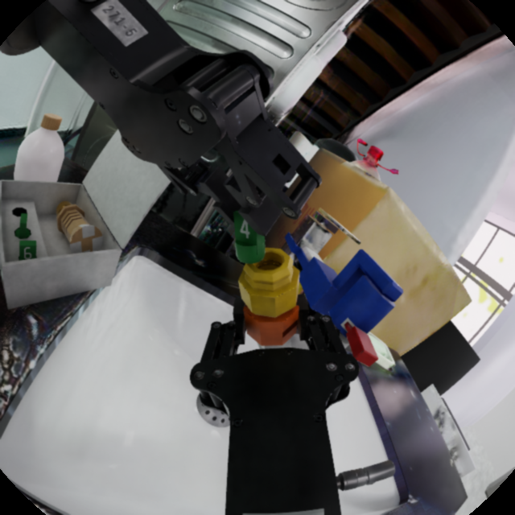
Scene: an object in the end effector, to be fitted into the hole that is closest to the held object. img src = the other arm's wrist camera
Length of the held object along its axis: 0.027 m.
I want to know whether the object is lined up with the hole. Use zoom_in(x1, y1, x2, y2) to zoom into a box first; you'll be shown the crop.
zoom_in(200, 200, 300, 300)
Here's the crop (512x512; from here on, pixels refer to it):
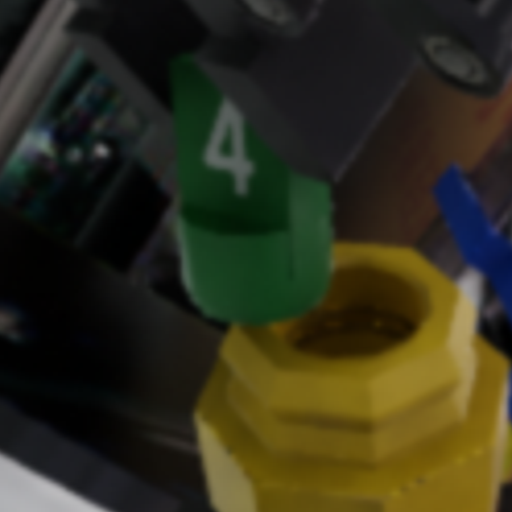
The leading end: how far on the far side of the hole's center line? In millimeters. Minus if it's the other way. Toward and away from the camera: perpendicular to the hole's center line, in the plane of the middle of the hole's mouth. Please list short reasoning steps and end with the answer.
Leading end at (260, 296), hole at (348, 305)
Gap along the axis ≈ 3.8 mm
Pushed straight in, it lands at (263, 323)
Its miss has a component of 9.7 px nearer to the camera
Scale that way ≈ 5.39 px/mm
Offset = 9.7 / 5.39 = 1.8 mm
Answer: -1.8
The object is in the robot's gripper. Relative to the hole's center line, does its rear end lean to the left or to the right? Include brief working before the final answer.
Leading end at (260, 296)
10 mm back along its center line: (254, 213)
If it were straight, that would be at (250, 221)
The difference has a component of 4.4 px to the right
At about 9.36 px/mm, that's 4.4 / 9.36 = 0.5 mm
Its rear end leans asin(0.5 / 10) = 3° that way, so its leading end points to the left
Answer: Right
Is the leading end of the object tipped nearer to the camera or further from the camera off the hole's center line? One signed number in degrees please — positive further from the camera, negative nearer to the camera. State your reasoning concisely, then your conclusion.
If it were straight, the object would be seen about 53° from end-on
It's seen about 64° from end-on
Its rear end leans 64 - 53 = 11° further from the camera, so its leading end points nearer to the camera
Answer: -11
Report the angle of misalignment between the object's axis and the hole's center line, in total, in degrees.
11°
